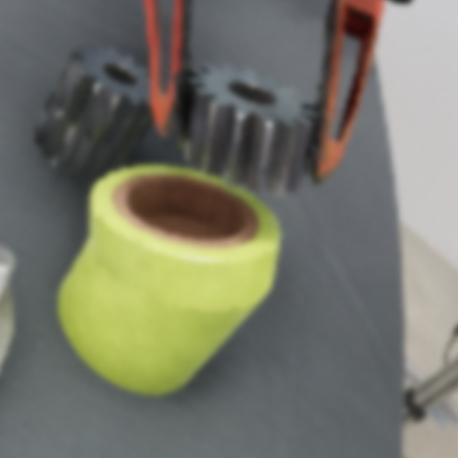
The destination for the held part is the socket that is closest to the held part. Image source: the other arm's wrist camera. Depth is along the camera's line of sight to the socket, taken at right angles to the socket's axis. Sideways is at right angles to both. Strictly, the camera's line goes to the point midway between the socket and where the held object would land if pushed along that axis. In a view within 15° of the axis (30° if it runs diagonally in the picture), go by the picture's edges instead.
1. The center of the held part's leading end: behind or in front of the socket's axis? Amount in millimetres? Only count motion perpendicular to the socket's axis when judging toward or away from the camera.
Unclear from this view: probably between 9.0 mm in front and 3.0 mm behind. A closer look or another angle would help.
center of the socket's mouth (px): [185, 208]
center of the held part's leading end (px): [241, 161]
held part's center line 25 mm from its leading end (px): [252, 93]
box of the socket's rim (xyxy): [125, 179, 246, 240]
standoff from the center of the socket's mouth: 23.9 mm
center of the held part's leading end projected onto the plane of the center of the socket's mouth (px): [235, 224]
